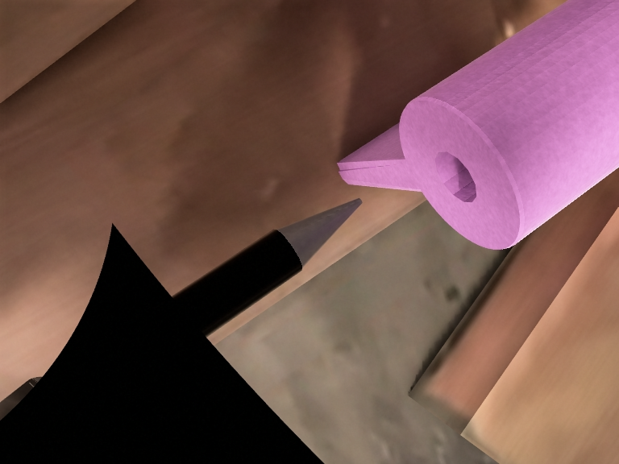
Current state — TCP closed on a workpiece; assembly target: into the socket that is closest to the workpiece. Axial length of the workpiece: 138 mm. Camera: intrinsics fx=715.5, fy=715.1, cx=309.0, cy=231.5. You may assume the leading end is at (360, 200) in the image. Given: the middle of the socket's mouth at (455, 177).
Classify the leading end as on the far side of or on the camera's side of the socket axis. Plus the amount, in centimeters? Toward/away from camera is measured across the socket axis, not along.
0.7 cm to the far side

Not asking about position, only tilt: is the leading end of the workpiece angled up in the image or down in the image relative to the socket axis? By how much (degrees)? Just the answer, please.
0.2° up

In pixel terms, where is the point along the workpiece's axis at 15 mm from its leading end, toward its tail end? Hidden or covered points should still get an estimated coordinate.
(282, 253)

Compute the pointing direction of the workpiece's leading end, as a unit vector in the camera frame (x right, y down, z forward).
[0.80, -0.54, 0.25]

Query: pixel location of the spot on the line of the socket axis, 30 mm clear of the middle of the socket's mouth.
(295, 287)

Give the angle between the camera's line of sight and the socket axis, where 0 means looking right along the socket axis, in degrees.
63.0

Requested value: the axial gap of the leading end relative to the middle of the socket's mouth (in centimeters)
1.2

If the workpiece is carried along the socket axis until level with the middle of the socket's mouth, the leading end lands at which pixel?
(420, 160)

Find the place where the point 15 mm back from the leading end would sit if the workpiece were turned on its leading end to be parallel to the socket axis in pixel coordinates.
(282, 252)
